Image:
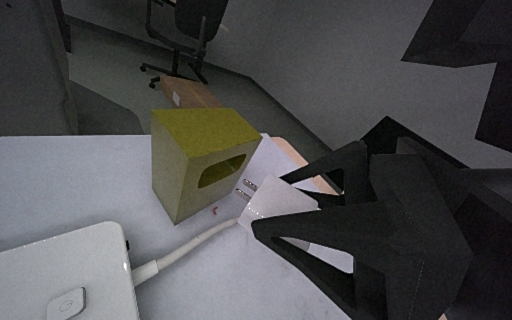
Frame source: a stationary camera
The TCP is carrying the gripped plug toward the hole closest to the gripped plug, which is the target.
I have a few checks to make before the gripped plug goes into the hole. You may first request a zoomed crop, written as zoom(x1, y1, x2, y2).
zoom(150, 120, 300, 270)
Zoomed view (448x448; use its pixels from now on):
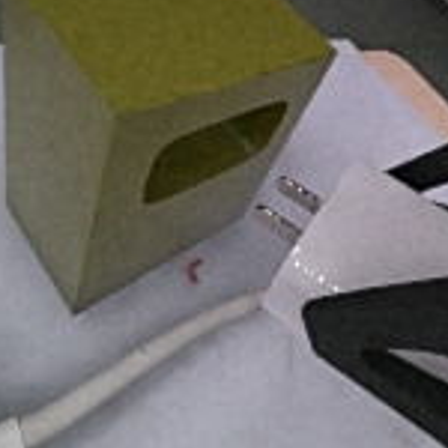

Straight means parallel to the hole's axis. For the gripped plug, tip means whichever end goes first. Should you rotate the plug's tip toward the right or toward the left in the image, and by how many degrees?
Toward the right, 16°

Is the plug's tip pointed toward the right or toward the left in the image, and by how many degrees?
Toward the left, 16°

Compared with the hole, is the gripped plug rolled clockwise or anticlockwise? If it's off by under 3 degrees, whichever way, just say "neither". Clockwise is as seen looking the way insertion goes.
anticlockwise

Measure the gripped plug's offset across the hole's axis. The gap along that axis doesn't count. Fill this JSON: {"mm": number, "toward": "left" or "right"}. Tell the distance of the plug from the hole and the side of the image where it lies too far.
{"mm": 1.4, "toward": "right"}

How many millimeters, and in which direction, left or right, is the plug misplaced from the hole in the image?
1.4 mm, right

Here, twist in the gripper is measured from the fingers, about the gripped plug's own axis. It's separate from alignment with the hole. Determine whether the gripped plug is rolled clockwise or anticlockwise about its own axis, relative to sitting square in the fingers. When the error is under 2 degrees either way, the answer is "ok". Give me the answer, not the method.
anticlockwise

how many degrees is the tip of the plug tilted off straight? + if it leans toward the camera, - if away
+5°

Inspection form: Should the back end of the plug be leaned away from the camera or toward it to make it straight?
The back end should be leaned 5° toward the camera.

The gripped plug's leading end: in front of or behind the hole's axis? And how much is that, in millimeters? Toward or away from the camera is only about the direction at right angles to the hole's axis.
Unclear from this view: probably between 12.0 mm in front and 2.0 mm in front. I'd look again from closer, or from another side.

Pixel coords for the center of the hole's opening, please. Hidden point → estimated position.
(221, 149)

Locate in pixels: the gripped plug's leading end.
(265, 194)

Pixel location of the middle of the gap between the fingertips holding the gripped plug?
(344, 251)

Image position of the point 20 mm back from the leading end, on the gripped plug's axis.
(324, 232)

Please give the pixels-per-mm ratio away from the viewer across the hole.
1.3

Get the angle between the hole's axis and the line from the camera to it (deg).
67

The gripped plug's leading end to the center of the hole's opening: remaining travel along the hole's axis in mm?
21.2 mm

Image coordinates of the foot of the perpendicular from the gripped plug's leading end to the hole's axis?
(264, 200)

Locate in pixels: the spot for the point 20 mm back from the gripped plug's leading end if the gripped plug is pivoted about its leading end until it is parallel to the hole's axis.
(311, 247)

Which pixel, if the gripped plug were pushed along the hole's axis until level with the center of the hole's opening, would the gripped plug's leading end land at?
(222, 143)
